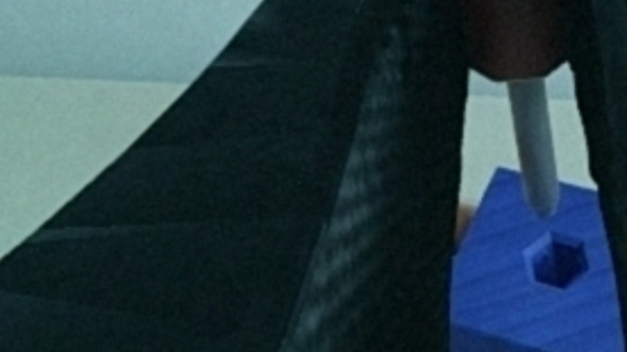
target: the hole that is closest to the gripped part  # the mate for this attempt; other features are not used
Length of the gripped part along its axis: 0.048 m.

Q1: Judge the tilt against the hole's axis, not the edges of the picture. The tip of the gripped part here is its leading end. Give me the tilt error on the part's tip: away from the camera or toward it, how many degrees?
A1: Toward the camera, 9°

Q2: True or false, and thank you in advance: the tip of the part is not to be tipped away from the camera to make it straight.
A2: False

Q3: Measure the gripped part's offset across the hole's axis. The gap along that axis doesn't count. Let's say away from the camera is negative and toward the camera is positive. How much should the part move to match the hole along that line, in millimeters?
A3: +3.5 mm

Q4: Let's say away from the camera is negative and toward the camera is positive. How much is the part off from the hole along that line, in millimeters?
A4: -3.5 mm

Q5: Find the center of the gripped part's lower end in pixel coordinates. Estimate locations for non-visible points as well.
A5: x=545, y=212

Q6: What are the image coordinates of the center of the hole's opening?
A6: x=556, y=260

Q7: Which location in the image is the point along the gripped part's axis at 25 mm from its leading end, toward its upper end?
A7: x=519, y=40

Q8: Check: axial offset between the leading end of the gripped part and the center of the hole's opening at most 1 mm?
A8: no

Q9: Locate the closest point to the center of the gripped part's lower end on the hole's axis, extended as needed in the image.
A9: x=552, y=237

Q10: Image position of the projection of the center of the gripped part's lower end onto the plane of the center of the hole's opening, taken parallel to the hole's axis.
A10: x=549, y=235

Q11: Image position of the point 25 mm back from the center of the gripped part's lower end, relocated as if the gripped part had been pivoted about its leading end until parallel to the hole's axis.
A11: x=520, y=66
